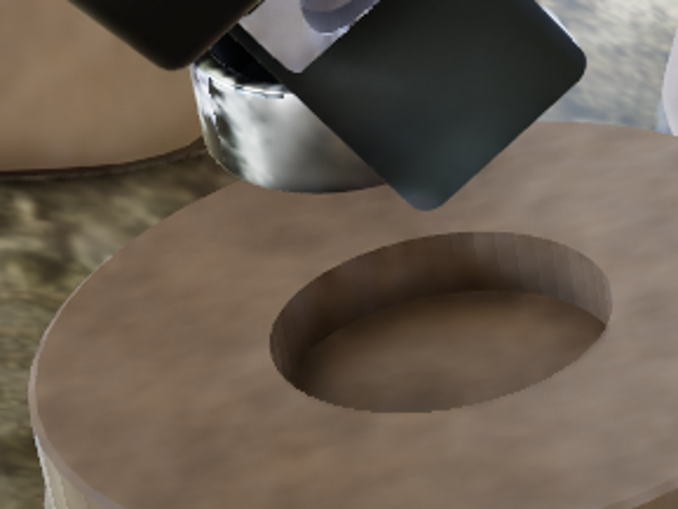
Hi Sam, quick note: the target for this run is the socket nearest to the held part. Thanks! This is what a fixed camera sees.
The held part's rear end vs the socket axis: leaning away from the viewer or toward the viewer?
Toward
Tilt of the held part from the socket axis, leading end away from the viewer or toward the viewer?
Away
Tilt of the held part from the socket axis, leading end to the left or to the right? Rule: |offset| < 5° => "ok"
ok
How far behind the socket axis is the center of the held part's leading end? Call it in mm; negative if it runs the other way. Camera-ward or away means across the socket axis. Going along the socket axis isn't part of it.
15.4
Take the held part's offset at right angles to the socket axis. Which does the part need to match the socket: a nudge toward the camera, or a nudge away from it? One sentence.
It needs a nudge toward the camera.
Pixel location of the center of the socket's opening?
(441, 319)
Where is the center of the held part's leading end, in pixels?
(347, 112)
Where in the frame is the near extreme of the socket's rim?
(457, 408)
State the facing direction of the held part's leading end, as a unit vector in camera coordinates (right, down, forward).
[0.10, 0.79, 0.60]
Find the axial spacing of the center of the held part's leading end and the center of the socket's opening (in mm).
15.7 mm
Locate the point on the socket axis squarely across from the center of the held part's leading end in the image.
(416, 176)
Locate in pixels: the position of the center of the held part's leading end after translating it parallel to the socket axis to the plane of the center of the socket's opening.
(372, 252)
